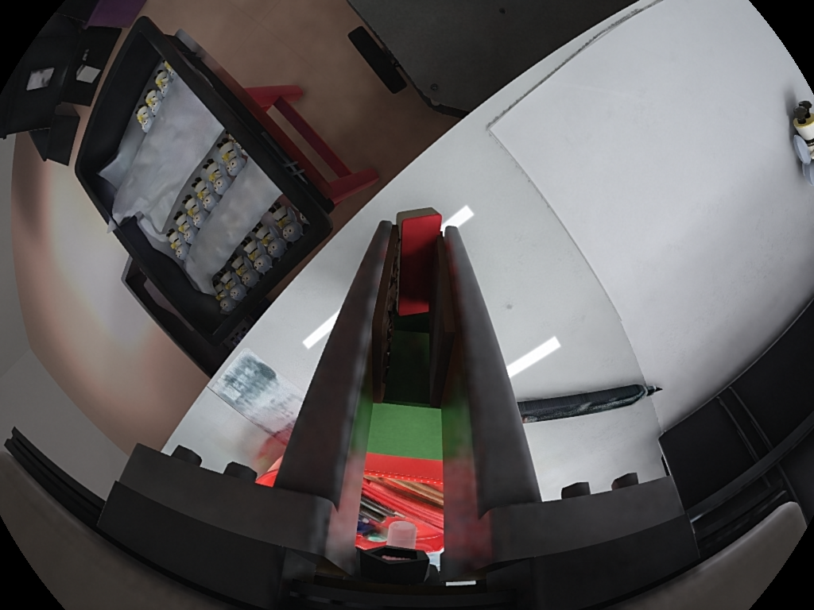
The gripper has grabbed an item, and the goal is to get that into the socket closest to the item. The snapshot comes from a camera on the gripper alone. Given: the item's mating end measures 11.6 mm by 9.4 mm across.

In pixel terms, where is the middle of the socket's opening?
[410, 320]
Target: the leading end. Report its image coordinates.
[411, 307]
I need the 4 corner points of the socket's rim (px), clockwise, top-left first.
[391, 308], [433, 312], [432, 333], [385, 329]
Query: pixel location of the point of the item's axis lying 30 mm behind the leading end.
[416, 223]
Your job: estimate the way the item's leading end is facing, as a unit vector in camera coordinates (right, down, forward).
[-0.05, 0.85, 0.52]
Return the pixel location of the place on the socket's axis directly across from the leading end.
[411, 308]
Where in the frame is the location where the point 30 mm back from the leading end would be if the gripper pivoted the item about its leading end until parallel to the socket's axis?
[416, 223]
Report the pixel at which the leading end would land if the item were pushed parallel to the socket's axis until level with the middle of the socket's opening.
[410, 320]
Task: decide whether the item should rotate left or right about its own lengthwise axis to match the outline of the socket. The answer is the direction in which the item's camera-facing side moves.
left
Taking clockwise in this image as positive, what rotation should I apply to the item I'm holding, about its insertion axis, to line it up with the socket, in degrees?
+19°
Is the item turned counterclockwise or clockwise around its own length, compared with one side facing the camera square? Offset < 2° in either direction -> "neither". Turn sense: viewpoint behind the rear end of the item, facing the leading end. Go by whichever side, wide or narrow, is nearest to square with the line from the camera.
counterclockwise
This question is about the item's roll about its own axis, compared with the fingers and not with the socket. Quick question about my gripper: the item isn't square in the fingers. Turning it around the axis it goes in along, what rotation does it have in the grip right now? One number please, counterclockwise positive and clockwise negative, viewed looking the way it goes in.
15°
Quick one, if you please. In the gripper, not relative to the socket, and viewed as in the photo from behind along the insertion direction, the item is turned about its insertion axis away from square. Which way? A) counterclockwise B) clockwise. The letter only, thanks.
A
